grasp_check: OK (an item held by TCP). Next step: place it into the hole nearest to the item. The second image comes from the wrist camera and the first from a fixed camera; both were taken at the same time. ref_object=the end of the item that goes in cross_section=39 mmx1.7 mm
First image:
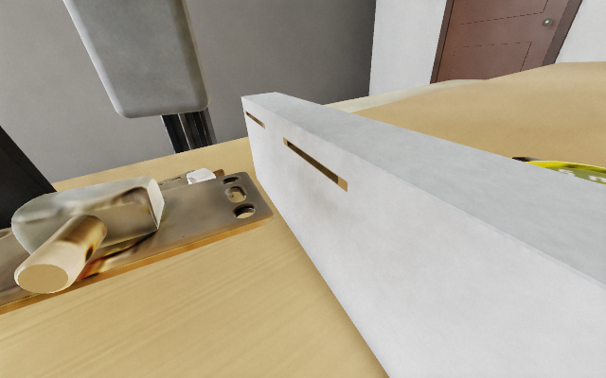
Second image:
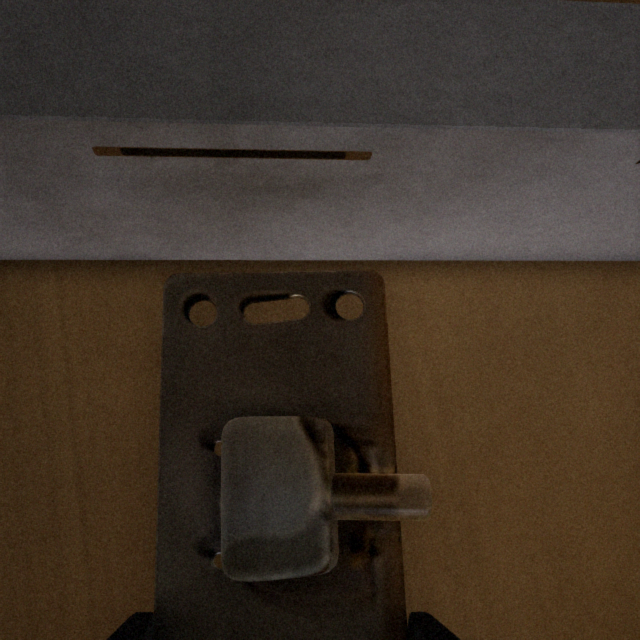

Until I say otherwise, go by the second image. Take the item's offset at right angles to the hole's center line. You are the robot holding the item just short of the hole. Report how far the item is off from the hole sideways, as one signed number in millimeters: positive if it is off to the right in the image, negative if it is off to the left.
+6.4 mm

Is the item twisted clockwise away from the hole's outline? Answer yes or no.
No

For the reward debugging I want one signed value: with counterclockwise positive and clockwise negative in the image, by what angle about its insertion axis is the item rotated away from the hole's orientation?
6°

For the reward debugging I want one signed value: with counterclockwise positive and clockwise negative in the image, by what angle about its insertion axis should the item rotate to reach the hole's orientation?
-6°

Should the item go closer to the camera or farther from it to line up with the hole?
Closer

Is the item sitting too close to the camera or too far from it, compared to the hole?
Too far

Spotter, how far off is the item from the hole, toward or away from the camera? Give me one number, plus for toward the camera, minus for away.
-3.5 mm
